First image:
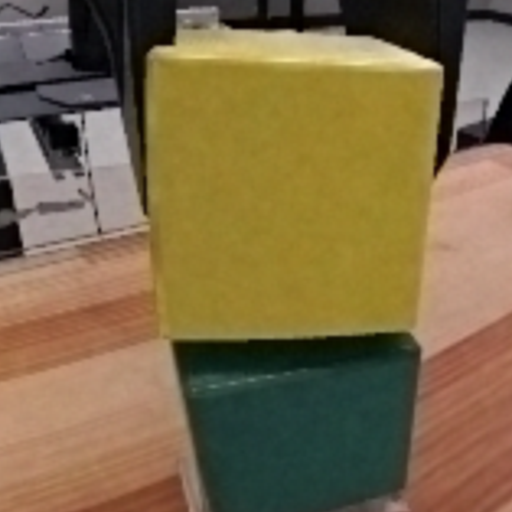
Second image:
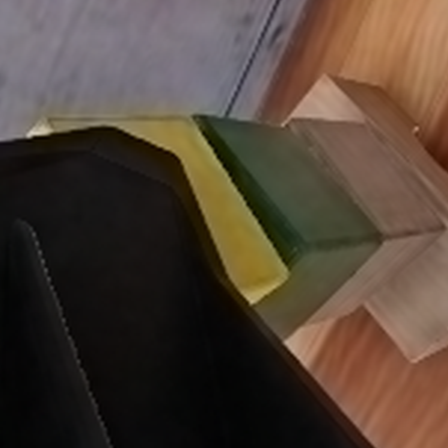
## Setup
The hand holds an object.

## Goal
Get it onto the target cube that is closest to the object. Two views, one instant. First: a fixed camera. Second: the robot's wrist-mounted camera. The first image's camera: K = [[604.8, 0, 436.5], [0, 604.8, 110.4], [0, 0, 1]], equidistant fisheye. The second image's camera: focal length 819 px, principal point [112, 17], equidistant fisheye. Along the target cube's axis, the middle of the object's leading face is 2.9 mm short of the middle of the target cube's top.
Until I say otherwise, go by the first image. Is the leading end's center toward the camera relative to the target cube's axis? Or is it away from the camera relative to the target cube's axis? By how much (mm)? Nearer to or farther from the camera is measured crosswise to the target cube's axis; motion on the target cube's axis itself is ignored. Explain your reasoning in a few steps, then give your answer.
The first image: leading end at [277, 279], target cube at [276, 300]
The second image: leading end at [178, 244], target cube at [190, 239]
Let g be the gap along the axis, d the offset away from the first image's camera, and s the offset to the right in the first image
s ≈ 0.3 mm
In the first image it looks 2.6 mm out along the axis: 0.83 g + 0.56 d = 2.6
In the second image it looks 0.6 mm across the axis (down is positive): 0.9 d + 0.43 s = 0.6
Solving: g = 2.8 mm, d = 0.5 mm
Answer: away, 0.5 mm
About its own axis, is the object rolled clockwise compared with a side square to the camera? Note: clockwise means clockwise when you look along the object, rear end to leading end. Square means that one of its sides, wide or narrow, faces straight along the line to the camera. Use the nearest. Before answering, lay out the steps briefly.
Across its leading end, its midline runs from [166, 280] to [385, 275]
Square to the camera, that would run from [167, 274] to [388, 280]
So it's rolled about 6° counterclockwise
Answer: no
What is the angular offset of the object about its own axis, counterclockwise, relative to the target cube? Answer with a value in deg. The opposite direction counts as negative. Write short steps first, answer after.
Across its leading end, its midline runs from [166, 280] to [385, 275]
Matched to the target cube, that would run from [166, 288] to [380, 268]
So it's rolled about 9° clockwise
Answer: -9
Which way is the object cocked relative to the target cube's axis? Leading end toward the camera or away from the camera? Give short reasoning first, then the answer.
If it were straight, the object would be seen about 58° from end-on
It's seen about 62° from end-on
Its rear end leans 62 - 58 = 4° away from the camera, so its leading end points toward the camera
Answer: toward
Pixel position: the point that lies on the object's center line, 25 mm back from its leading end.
[283, 82]
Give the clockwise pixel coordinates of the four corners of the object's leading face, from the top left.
[173, 233], [360, 232], [420, 333], [157, 344]
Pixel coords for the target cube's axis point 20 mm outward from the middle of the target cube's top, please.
[273, 154]
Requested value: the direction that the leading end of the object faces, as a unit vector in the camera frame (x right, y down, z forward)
[-0.10, 0.98, 0.19]
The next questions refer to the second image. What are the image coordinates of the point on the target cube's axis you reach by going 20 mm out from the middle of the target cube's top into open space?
[98, 244]
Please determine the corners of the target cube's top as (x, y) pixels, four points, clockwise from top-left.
[191, 108], [306, 249], [187, 368], [95, 229]
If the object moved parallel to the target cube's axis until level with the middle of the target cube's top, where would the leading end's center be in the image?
[190, 243]
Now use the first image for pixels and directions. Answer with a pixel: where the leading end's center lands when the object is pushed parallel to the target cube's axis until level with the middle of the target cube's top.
[278, 298]
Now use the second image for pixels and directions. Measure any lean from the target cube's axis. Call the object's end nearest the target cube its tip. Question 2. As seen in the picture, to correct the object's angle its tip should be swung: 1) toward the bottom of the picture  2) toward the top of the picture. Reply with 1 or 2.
1
